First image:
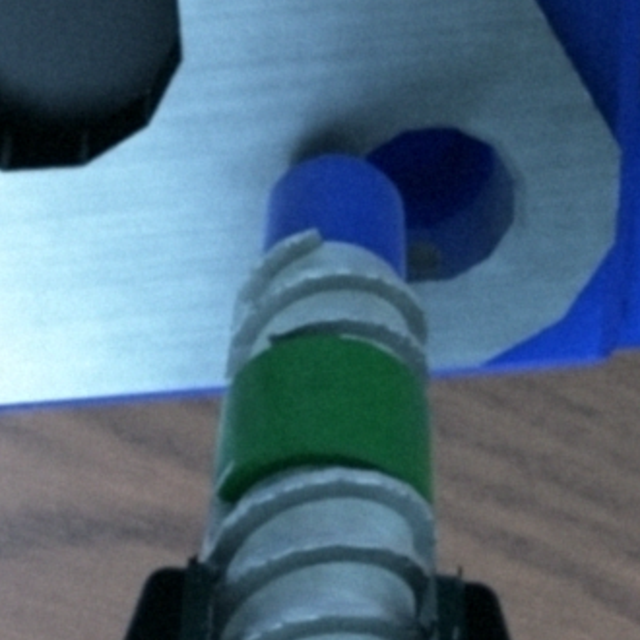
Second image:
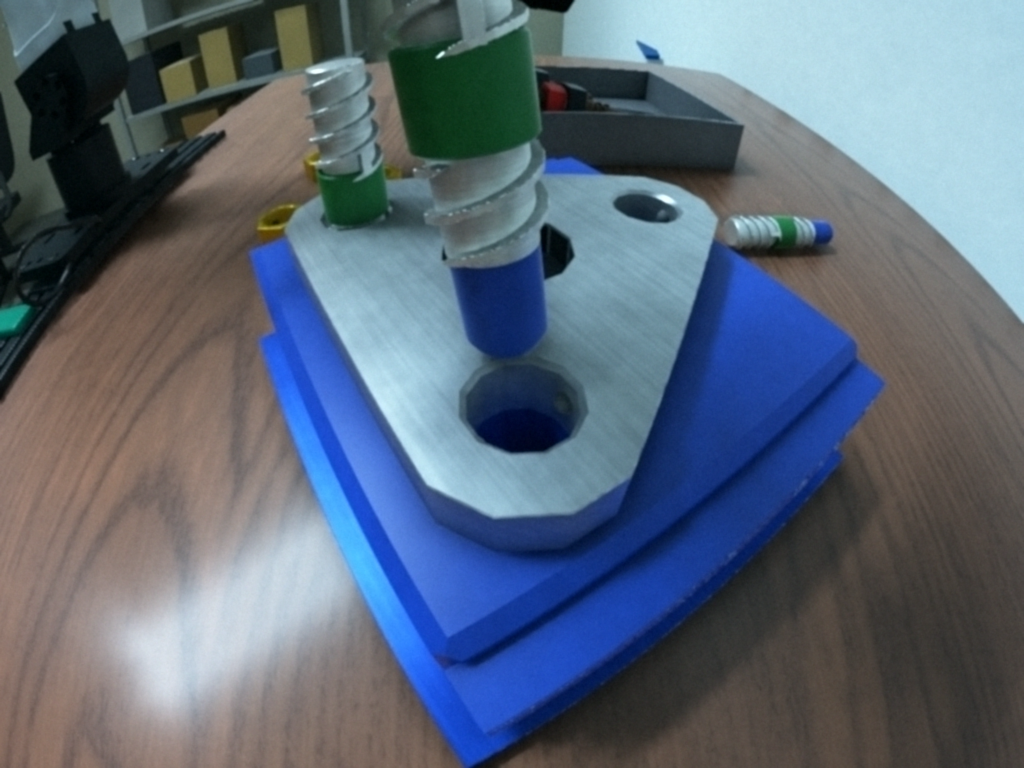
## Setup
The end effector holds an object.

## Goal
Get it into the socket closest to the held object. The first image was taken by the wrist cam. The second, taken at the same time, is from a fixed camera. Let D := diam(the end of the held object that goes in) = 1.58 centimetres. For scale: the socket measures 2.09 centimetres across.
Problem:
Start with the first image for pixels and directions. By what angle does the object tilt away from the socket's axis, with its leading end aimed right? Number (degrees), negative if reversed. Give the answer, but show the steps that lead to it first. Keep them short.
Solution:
Leading end at (335, 201)
50 mm back along its center line: (322, 495)
If it were straight, that would be at (392, 459)
The difference has a component of 77.8 px left
At about 11.13 px/mm, that's 77.8 / 11.13 = 7.0 mm
Its rear end leans asin(7.0 / 50) = 8° that way, so its leading end points right
Answer: 8
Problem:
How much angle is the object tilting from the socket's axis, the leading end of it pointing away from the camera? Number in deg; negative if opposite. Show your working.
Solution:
Leading end at (335, 201)
50 mm back along its center line: (322, 495)
If it were straight, that would be at (392, 459)
The difference has a component of 20.6 px farther from the camera
At about 8.89 px/mm, that's 20.6 / 8.89 = 2.3 mm
Its rear end leans asin(2.3 / 50) = 3° that way, so its leading end points closer to the camera
Answer: -3
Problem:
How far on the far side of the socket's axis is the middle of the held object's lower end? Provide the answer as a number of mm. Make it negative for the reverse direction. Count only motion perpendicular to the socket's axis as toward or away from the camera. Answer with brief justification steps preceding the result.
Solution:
The first image: leading end at (335, 201), socket at (430, 211)
The second image: leading end at (508, 337), socket at (523, 401)
Let g be the gap along the axis, d the offset away from the first image's camera, and s the offset to the right in the first image
s ≈ -10.5 mm
In the first image it looks -4.6 mm out along the axis: 0.49 g + 0.87 d + 0.05 s = -4.6
In the second image it looks 12.1 mm out along the axis: 0.64 g - 0.58 d - 0.5 s = 12.1
Solving: g = 4.3 mm, d = -7.1 mm
Answer: -7.1
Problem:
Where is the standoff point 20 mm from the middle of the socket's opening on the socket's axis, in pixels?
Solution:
(458, 296)
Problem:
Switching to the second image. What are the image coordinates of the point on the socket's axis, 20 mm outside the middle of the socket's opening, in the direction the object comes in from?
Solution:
(526, 315)
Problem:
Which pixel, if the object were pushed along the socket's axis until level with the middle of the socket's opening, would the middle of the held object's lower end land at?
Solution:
(508, 353)
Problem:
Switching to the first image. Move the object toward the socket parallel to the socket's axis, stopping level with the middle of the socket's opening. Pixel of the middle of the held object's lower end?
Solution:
(331, 185)
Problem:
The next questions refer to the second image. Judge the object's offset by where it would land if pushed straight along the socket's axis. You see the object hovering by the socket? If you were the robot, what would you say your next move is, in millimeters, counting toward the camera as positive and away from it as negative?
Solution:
+12.3 mm
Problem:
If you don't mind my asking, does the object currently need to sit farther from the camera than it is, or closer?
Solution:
closer
